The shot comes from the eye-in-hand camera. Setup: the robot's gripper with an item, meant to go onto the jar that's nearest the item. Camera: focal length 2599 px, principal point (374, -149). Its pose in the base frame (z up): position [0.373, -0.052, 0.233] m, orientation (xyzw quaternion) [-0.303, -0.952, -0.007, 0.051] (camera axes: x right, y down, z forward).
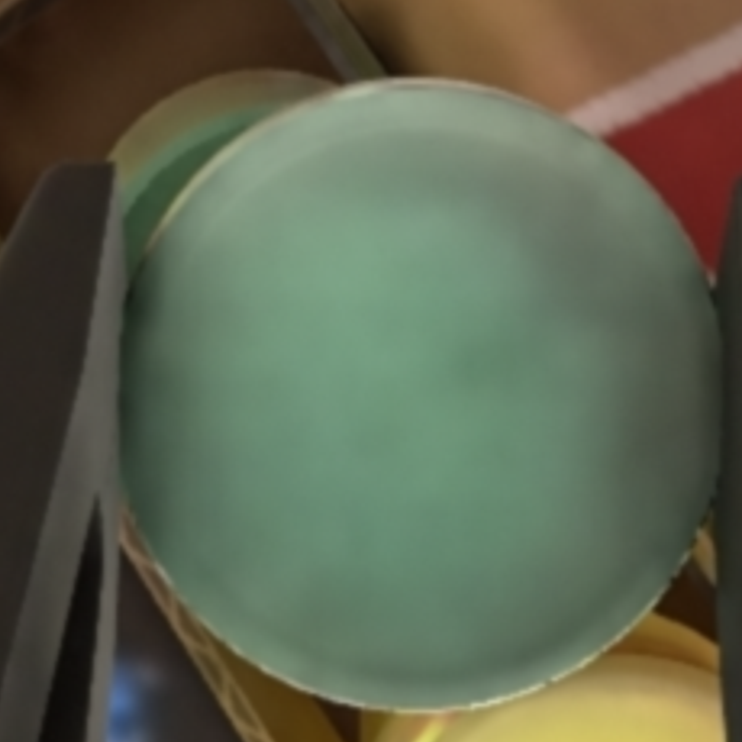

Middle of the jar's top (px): (287, 308)
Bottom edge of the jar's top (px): (287, 514)
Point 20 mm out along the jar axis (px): (312, 366)
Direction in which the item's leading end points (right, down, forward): [-0.03, 0.05, 1.00]
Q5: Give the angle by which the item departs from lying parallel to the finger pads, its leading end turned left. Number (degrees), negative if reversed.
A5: 0
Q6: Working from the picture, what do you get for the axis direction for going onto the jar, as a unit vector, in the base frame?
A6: [0.00, 0.00, -1.00]
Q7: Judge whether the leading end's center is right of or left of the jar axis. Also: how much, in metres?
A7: Right, 0.0048 m
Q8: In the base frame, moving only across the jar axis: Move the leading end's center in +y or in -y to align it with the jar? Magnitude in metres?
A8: -y, 0.0022 m
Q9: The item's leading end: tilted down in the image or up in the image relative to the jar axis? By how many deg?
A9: Down, 2°
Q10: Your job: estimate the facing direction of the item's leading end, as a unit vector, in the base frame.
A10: [-0.04, 0.07, -1.00]
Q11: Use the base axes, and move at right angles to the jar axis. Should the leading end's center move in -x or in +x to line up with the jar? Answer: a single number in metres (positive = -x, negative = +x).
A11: -0.0044
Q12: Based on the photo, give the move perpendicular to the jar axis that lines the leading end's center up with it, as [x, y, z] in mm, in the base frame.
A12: [4.4, -2.2, 0.0]
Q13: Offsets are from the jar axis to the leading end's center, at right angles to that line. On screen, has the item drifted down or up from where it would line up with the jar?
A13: Up
